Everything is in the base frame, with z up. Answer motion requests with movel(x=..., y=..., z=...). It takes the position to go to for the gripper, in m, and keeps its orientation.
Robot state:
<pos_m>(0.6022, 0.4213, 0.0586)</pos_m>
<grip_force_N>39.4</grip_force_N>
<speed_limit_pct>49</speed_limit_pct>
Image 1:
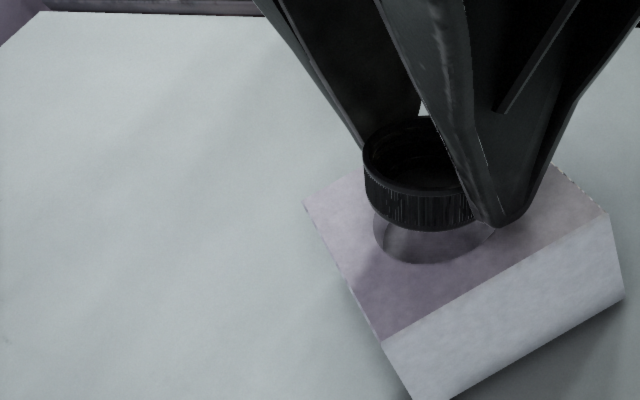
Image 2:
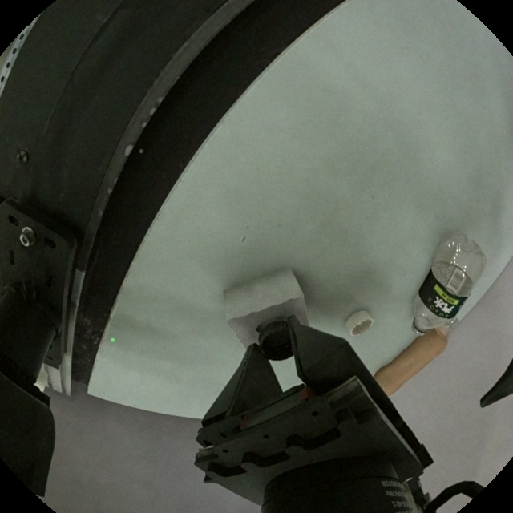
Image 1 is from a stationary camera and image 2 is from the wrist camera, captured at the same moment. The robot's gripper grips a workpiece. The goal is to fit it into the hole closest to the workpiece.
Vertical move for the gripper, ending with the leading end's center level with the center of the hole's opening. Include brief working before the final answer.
Now at (0.6022, 0.4213, 0.0586)
Move by (0.0000, 0.0000, -0.0055)
x: 0.6022 + 0.0000 = 0.6022
y: 0.4213 + 0.0000 = 0.4213
z: 0.0586 - 0.0055 = 0.0531
So: movel(x=0.6022, y=0.4213, z=0.0531)
